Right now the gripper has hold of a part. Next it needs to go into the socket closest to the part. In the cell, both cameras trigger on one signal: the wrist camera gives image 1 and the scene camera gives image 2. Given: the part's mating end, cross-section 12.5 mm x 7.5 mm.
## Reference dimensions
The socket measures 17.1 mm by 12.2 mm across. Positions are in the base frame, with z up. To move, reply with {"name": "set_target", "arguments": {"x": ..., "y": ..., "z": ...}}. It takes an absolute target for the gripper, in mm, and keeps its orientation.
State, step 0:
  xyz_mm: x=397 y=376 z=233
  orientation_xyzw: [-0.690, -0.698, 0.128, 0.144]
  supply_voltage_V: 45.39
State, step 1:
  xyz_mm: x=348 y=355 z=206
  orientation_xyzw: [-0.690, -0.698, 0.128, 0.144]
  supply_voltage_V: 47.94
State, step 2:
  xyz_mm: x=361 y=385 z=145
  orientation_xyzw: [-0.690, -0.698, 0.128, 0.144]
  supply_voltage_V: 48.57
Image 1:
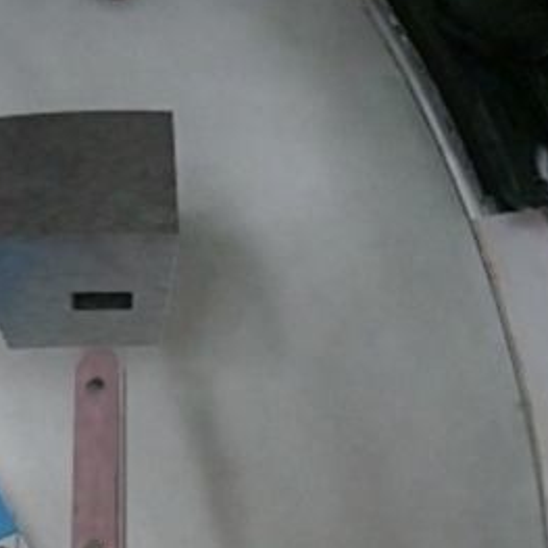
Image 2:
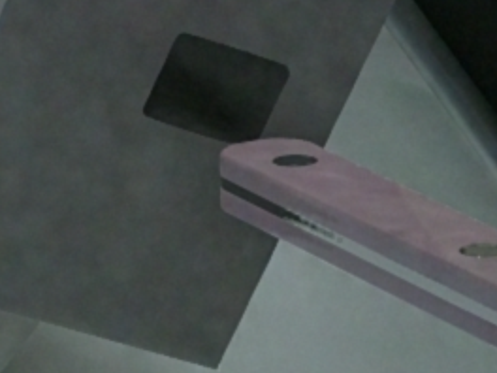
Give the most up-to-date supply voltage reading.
48.57 V
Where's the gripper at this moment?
x=361 y=385 z=145
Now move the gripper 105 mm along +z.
{"name": "set_target", "arguments": {"x": 361, "y": 385, "z": 250}}
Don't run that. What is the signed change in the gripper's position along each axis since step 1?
x=13 y=30 z=-61
